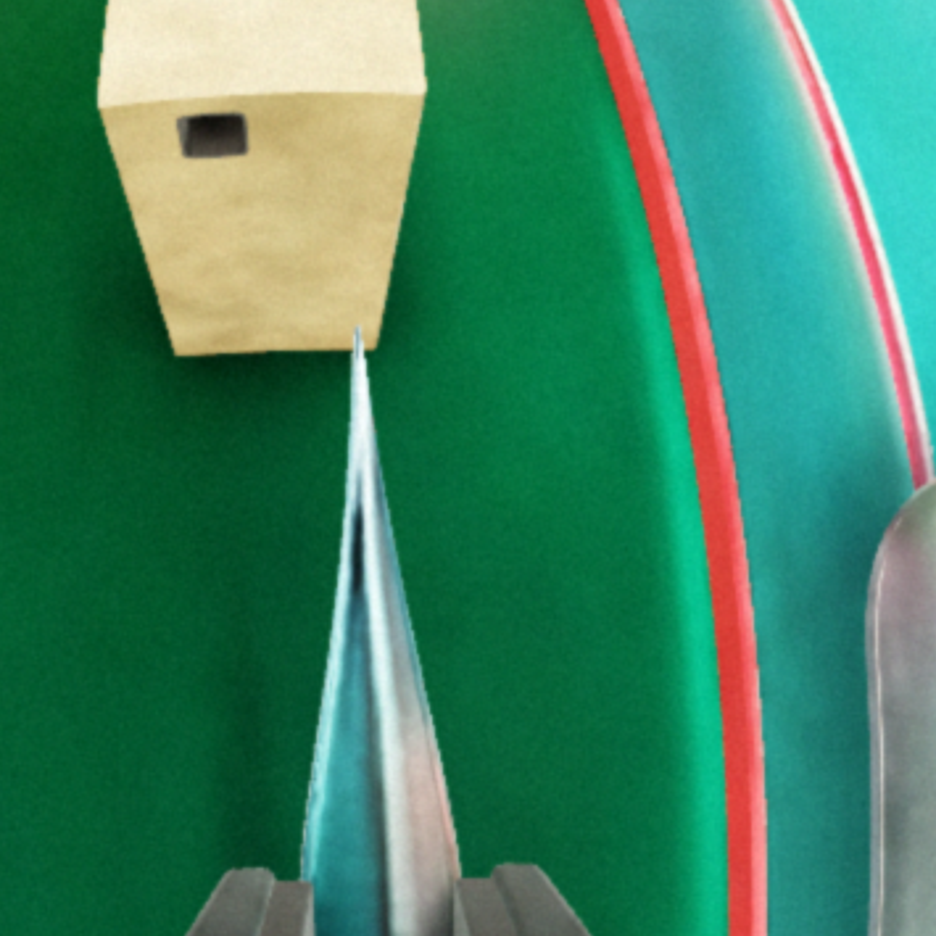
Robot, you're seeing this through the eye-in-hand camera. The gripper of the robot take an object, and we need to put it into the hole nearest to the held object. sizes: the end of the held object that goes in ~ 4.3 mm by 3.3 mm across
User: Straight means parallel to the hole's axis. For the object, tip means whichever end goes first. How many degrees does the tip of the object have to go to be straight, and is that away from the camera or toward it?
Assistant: 2°, away from the camera
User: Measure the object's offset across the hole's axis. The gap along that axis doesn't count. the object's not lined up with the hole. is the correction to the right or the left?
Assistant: to the left
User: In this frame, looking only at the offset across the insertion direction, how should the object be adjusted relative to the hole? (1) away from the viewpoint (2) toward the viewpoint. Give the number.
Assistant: 1
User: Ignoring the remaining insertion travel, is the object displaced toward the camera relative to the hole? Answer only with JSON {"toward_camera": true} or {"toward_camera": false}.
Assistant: {"toward_camera": true}
